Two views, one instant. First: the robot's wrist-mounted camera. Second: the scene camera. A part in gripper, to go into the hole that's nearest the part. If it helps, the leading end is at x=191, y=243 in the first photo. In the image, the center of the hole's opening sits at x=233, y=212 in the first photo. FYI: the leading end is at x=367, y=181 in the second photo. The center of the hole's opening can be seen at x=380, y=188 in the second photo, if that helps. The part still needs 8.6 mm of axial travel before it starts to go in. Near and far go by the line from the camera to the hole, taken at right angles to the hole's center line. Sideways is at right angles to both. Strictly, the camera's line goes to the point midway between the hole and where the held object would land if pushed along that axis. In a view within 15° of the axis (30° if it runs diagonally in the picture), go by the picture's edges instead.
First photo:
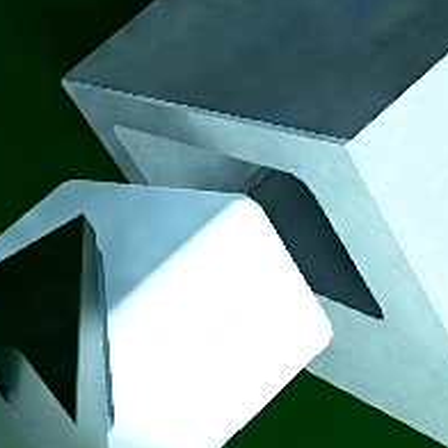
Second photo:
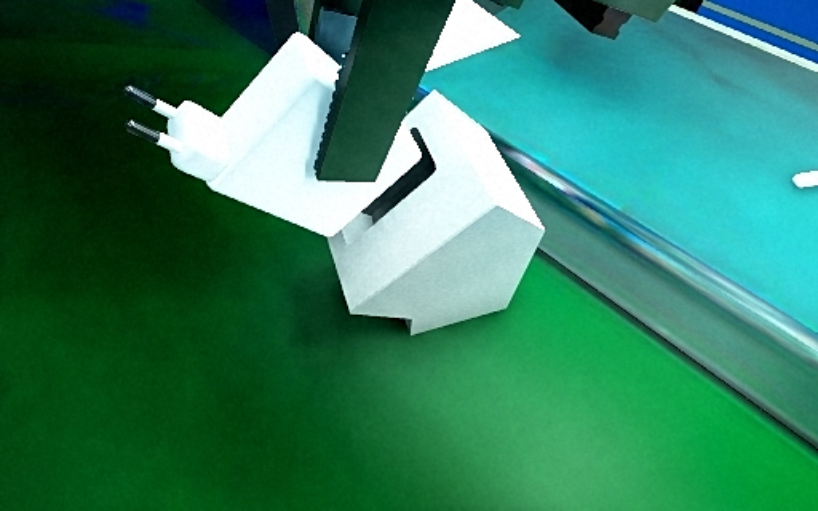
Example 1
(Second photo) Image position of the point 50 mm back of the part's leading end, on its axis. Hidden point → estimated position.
x=279, y=128
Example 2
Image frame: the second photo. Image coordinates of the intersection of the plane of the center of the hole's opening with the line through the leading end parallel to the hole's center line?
x=379, y=186
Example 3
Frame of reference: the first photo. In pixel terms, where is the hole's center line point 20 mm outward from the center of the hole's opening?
x=142, y=293
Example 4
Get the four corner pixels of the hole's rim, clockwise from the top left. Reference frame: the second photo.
x=332, y=203, x=415, y=124, x=438, y=169, x=347, y=247
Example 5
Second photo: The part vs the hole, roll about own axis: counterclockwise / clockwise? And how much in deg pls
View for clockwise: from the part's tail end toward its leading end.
Counterclockwise, 4.5 deg
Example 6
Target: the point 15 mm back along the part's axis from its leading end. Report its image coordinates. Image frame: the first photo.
x=124, y=303
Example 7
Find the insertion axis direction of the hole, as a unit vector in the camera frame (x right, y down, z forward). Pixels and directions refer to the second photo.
[0.62, 0.16, 0.76]
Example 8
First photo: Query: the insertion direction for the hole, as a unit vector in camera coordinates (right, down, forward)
[0.74, -0.66, 0.14]
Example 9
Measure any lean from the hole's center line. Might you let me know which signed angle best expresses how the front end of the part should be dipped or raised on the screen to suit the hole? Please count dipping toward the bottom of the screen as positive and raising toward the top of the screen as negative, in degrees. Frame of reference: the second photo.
-6.3°
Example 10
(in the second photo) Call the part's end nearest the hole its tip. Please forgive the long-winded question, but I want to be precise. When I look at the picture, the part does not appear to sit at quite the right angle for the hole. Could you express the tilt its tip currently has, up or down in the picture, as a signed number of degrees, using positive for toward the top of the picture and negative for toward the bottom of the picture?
-6.3°
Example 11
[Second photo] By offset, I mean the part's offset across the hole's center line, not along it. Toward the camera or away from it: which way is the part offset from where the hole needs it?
Away
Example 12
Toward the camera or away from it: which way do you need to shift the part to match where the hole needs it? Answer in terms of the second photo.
Toward
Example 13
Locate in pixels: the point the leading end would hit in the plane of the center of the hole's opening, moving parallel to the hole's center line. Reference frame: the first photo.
x=230, y=208
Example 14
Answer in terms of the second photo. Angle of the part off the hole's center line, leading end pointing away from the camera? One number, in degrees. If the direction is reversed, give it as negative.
0.8
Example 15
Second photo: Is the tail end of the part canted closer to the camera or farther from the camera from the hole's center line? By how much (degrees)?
Closer, 0.8 deg
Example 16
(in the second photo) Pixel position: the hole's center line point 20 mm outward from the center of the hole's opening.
x=349, y=175
